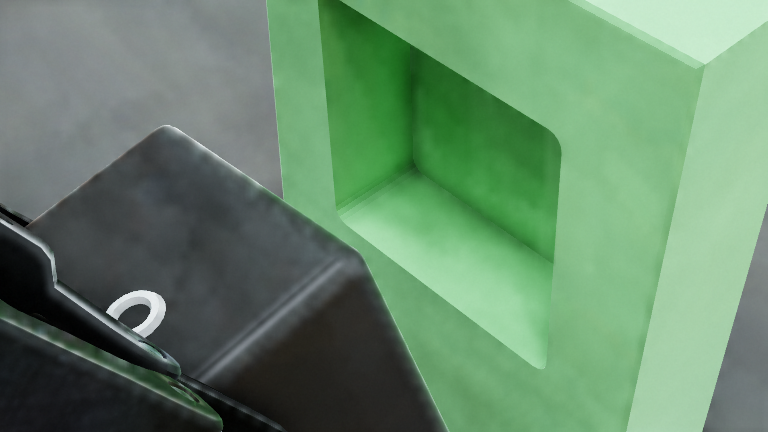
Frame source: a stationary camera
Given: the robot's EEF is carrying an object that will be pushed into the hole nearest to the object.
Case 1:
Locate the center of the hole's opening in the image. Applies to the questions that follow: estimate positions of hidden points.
(432, 183)
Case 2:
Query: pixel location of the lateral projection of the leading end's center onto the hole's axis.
(307, 267)
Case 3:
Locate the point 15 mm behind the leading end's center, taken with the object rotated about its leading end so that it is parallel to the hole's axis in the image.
(266, 326)
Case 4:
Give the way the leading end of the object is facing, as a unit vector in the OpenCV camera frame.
[0.73, -0.61, 0.31]
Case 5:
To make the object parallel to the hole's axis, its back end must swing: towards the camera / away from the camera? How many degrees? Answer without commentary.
11 degrees towards
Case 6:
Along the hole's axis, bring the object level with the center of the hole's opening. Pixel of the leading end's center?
(442, 206)
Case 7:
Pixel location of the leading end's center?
(318, 291)
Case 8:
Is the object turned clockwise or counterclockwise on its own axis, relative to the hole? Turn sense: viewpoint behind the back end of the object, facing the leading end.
Counterclockwise
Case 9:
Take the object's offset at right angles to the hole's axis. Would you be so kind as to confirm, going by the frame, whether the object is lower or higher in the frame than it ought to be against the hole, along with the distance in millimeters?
Lower, 6 mm
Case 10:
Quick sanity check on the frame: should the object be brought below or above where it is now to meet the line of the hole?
Above
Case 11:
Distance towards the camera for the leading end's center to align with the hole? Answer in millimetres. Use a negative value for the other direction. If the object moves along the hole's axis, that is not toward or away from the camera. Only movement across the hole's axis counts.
2
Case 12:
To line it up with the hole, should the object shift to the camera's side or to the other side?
the camera's side
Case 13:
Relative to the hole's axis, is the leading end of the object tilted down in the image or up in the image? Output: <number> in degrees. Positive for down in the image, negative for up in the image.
-6
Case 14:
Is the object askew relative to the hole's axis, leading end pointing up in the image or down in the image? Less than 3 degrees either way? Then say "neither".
Up
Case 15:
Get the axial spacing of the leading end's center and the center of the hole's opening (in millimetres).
39
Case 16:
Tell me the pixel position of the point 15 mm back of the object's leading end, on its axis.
(267, 334)
